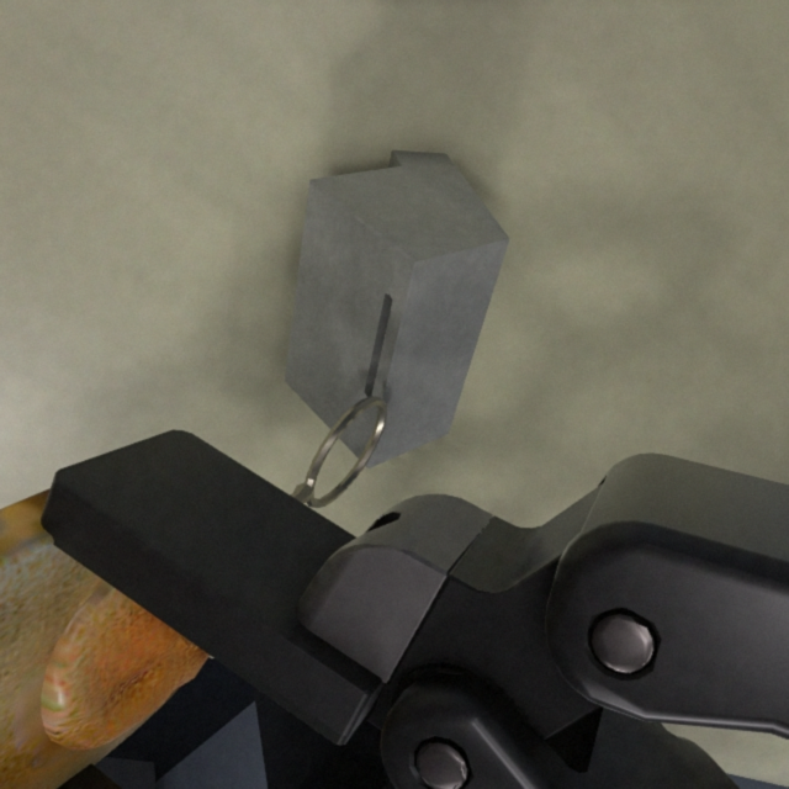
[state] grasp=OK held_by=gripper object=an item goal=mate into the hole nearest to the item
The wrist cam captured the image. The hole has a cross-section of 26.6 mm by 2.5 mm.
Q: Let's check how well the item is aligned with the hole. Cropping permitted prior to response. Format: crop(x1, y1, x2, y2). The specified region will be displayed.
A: crop(50, 190, 510, 650)
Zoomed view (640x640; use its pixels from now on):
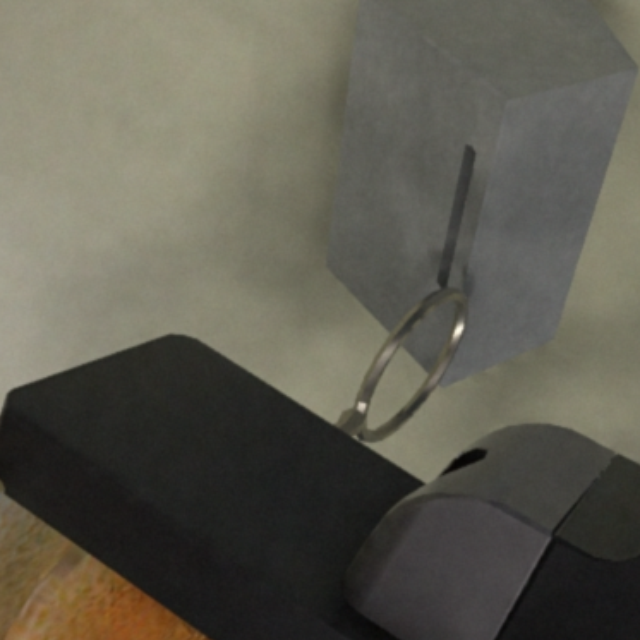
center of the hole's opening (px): (455,220)
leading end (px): (454,344)
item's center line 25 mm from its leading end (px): (367,388)
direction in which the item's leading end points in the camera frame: [0.45, -0.19, 0.87]
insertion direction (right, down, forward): [0.76, -0.28, 0.58]
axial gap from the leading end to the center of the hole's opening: 3 mm
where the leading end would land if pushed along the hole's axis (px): (468,338)
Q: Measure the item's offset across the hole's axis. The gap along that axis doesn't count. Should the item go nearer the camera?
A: Yes
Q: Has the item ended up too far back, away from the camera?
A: Yes
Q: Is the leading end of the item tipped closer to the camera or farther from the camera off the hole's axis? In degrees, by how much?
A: 25° farther
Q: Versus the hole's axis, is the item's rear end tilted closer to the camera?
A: yes
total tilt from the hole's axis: 25°
